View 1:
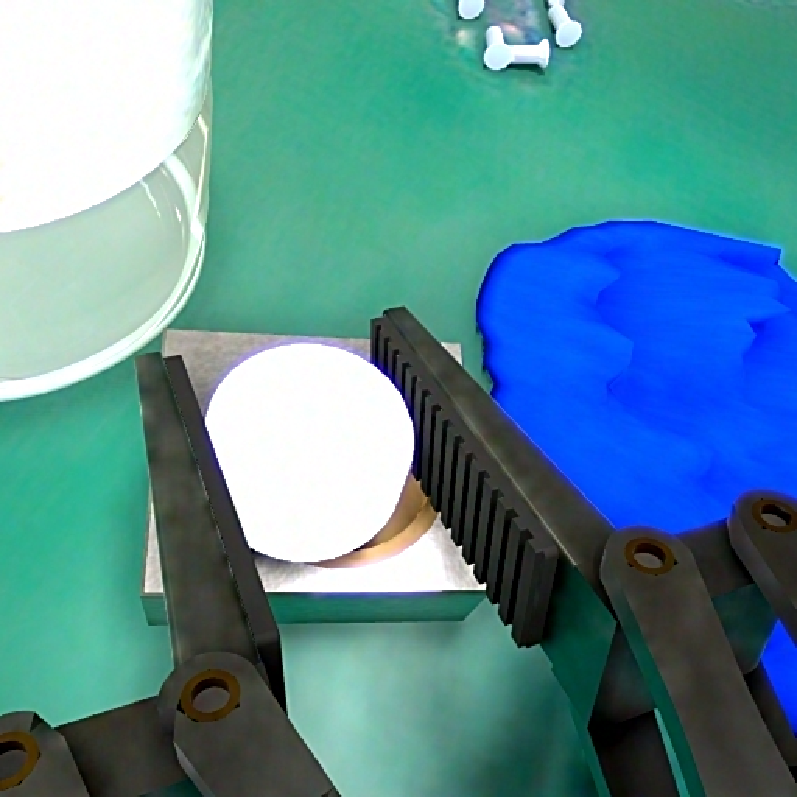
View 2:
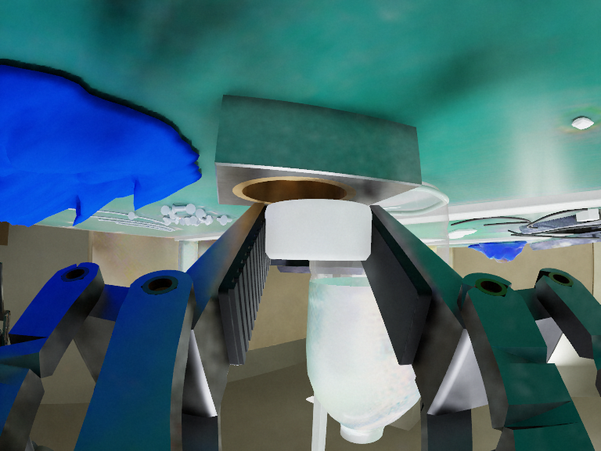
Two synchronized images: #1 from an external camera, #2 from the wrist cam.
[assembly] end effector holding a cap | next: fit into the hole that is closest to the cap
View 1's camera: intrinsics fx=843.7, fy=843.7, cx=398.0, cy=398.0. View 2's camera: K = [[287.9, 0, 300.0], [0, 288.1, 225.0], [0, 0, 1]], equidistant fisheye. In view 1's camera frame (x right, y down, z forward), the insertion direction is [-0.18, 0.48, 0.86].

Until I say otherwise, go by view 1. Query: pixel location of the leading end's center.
[304, 469]
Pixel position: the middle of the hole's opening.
[339, 459]
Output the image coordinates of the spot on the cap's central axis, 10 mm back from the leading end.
[308, 445]
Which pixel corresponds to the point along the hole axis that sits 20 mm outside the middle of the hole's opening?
[353, 411]
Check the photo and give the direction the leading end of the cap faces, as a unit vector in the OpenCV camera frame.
[-0.18, 0.49, 0.85]
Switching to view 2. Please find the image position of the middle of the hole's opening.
[294, 194]
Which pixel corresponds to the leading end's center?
[318, 209]
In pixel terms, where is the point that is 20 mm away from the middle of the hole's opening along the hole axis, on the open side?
[293, 251]
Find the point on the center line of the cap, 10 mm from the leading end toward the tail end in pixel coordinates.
[318, 238]
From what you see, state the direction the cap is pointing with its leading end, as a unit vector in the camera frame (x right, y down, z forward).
[0.02, -0.99, 0.11]
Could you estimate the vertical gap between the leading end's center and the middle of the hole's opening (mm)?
5.7
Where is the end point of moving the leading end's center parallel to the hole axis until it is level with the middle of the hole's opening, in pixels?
[318, 192]
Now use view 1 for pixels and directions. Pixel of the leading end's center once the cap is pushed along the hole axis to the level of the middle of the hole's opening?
[301, 482]
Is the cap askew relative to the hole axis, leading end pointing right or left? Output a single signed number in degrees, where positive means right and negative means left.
0
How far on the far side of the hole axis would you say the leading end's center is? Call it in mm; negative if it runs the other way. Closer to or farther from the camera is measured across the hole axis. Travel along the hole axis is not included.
-6.4
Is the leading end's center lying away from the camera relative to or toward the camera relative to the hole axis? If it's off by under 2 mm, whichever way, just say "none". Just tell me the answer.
Toward
